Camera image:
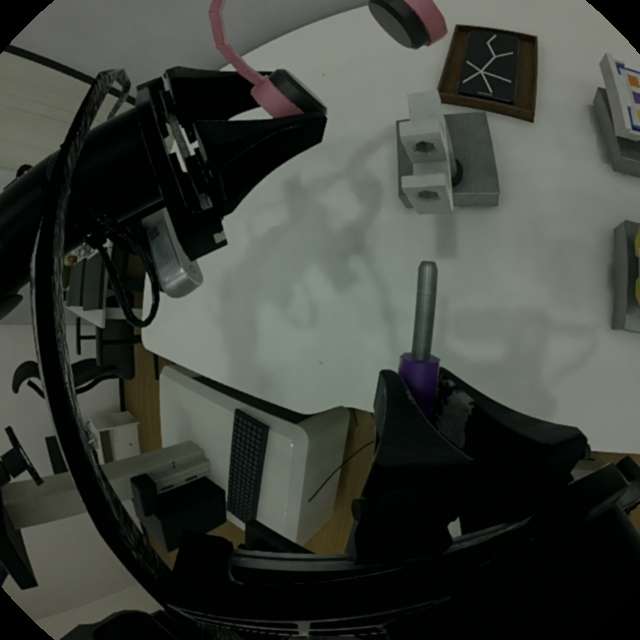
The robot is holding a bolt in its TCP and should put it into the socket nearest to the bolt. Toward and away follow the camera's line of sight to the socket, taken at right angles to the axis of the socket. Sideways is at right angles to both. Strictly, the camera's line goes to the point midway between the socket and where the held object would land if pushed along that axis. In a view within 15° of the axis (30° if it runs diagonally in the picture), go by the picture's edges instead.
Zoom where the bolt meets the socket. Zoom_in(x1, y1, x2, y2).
zoom_in(340, 140, 580, 380)
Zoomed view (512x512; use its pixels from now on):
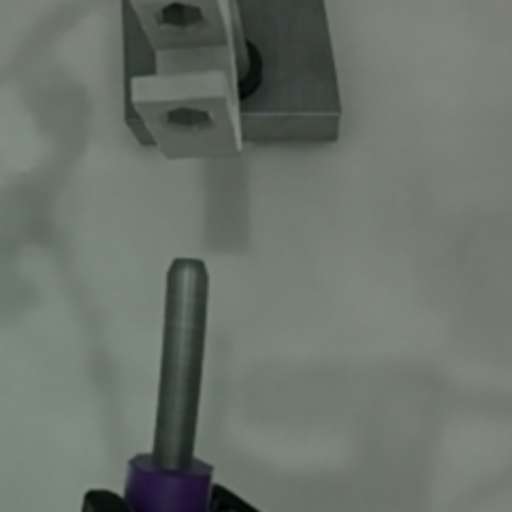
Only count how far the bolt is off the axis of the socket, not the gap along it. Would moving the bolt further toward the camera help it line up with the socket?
No
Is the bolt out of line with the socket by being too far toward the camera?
Yes
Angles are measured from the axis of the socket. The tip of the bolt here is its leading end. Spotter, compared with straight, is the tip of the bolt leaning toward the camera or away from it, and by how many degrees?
Toward the camera, 8°
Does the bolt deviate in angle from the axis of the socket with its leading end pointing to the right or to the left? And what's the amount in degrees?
Right, 2°
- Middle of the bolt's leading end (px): [188, 259]
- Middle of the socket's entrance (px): [187, 120]
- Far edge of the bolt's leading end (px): [188, 260]
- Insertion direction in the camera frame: [0.06, -1.00, -0.02]
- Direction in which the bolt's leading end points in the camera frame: [0.04, -0.99, -0.16]
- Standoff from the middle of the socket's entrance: 29.9 mm
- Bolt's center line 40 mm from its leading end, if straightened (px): [175, 480]
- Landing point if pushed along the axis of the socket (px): [186, 108]
